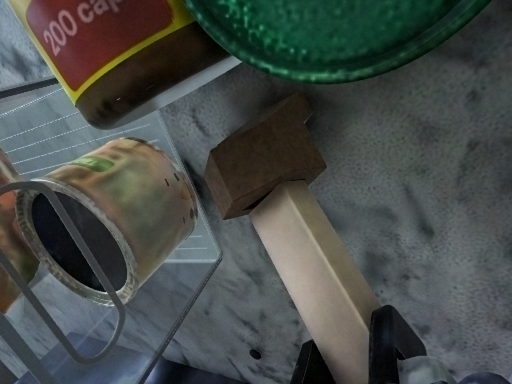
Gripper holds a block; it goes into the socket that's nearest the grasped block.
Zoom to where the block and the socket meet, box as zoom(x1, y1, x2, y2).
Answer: zoom(130, 84, 430, 384)
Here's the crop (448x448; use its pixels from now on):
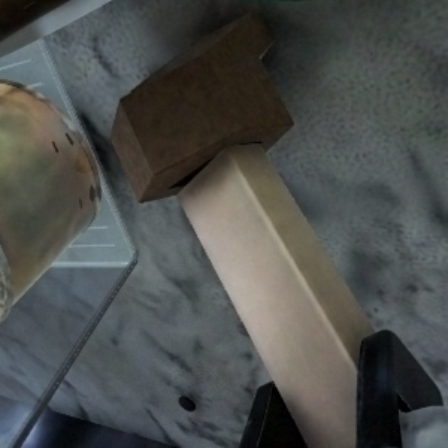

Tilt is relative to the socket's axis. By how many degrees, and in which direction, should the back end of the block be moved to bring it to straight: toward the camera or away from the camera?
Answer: 7.4°, away from the camera

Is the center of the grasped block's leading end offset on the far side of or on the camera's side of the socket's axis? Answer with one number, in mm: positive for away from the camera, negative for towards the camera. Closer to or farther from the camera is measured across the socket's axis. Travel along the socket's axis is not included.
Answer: -4

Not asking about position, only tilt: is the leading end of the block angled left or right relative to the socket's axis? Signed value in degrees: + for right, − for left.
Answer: -3.6

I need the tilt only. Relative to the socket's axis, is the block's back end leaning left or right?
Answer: Right

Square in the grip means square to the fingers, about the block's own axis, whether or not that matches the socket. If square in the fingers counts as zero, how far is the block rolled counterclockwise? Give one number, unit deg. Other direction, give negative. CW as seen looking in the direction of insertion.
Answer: 12.2

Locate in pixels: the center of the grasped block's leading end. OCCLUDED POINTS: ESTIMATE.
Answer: [216, 169]

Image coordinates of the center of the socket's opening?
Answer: [215, 165]

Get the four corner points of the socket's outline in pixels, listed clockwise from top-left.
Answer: [166, 189], [230, 145], [264, 140], [202, 181]

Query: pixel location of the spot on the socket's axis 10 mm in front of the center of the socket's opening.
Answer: [229, 196]

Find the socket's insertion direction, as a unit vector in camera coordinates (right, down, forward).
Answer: [-0.41, -0.88, 0.23]

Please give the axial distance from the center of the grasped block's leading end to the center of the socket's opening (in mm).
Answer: 2 mm

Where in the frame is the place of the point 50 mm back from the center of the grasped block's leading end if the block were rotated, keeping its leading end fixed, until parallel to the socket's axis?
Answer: [298, 338]

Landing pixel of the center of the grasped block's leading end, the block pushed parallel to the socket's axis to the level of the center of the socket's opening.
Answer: [213, 162]
